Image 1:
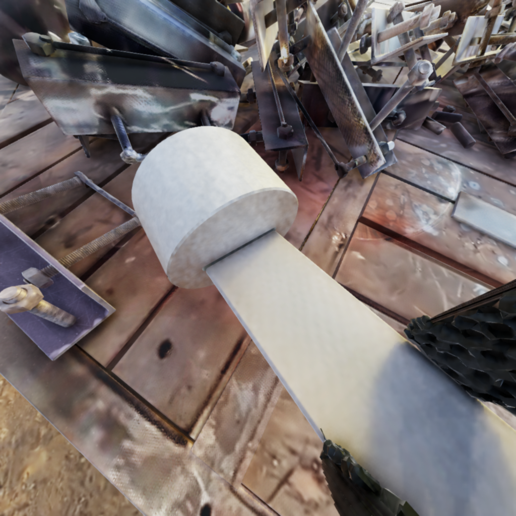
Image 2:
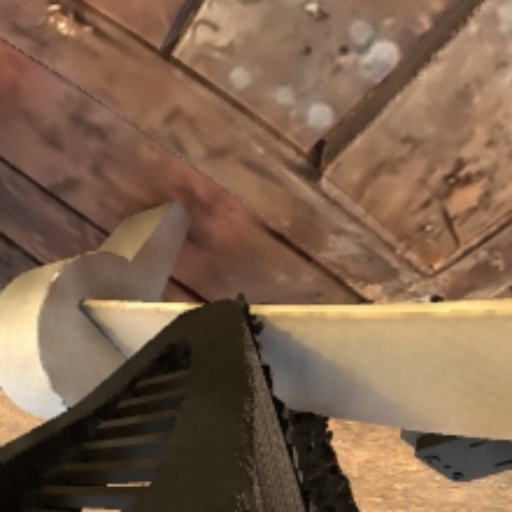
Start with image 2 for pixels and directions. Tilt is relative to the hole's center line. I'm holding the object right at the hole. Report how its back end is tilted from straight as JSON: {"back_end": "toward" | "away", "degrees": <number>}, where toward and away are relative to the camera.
{"back_end": "toward", "degrees": 13}
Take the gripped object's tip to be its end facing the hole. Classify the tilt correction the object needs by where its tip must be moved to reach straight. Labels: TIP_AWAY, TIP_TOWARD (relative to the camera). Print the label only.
TIP_TOWARD
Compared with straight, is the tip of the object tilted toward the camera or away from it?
The tip is tilted 13° away from the camera.
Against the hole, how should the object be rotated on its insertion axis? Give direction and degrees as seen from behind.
Anticlockwise 5°
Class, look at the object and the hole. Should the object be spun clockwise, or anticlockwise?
anticlockwise
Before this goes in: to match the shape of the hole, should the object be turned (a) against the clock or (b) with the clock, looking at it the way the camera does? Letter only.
a
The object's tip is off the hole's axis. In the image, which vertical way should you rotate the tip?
Down
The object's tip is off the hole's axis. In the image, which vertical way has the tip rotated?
Up
